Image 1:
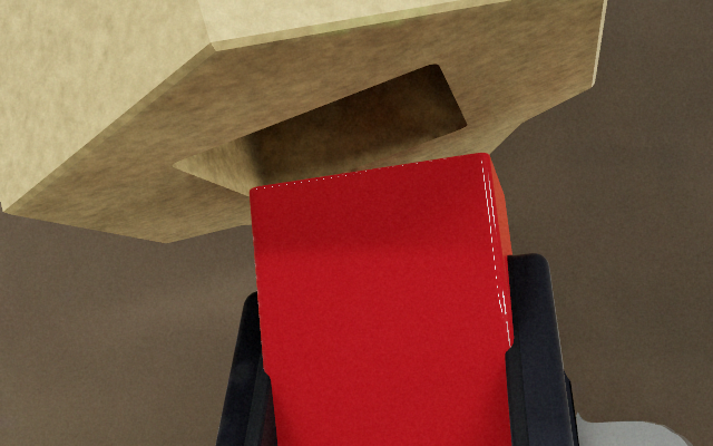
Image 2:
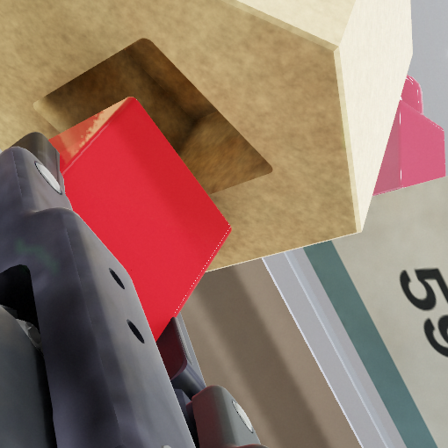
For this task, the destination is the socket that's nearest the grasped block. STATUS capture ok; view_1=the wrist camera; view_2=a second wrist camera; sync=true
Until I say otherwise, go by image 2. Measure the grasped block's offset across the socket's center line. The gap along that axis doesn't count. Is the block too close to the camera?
No.
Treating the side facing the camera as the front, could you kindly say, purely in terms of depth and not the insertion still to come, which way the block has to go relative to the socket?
Toward the front
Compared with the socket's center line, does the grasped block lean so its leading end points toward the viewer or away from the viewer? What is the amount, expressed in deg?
away, 7°
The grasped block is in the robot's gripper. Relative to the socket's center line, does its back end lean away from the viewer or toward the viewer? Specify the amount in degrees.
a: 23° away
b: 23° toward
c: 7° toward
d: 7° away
c
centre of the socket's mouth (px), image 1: [335, 143]
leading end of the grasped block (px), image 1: [387, 191]
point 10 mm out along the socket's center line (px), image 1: [356, 210]
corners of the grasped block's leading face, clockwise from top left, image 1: [245, 187], [488, 150], [504, 194], [312, 221]
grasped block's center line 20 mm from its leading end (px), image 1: [402, 329]
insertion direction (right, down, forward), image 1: [-0.30, -0.94, 0.17]
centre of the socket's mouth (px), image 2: [148, 136]
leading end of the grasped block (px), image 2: [128, 187]
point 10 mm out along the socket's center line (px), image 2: [129, 174]
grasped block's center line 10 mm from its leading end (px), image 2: [102, 219]
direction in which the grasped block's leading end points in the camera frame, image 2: [0.48, -0.61, 0.63]
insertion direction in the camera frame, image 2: [0.37, -0.76, 0.54]
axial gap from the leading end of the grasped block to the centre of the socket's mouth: 7.7 mm
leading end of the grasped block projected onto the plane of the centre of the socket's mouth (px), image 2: [142, 159]
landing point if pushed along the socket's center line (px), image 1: [371, 141]
